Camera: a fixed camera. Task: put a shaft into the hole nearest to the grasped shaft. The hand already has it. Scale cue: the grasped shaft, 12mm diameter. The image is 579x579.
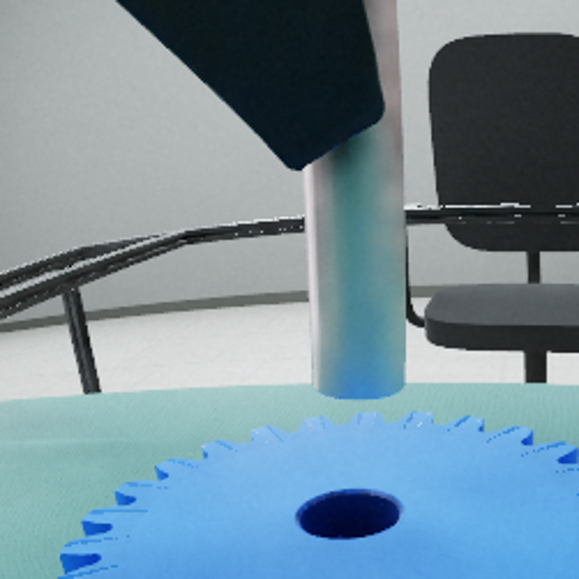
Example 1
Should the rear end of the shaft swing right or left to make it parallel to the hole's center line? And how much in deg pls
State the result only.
5° left

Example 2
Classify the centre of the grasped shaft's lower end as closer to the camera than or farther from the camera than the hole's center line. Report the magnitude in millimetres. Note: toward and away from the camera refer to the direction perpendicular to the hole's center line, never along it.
3.3 mm farther

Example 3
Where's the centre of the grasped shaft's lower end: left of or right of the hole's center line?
right
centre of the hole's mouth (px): (349, 512)
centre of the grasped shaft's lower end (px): (358, 386)
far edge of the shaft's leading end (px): (356, 372)
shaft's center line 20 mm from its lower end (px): (355, 232)
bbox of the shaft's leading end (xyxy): [312, 372, 405, 401]
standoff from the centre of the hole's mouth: 16.4 mm
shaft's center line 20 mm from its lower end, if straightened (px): (342, 232)
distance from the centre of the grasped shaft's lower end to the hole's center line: 4.3 mm
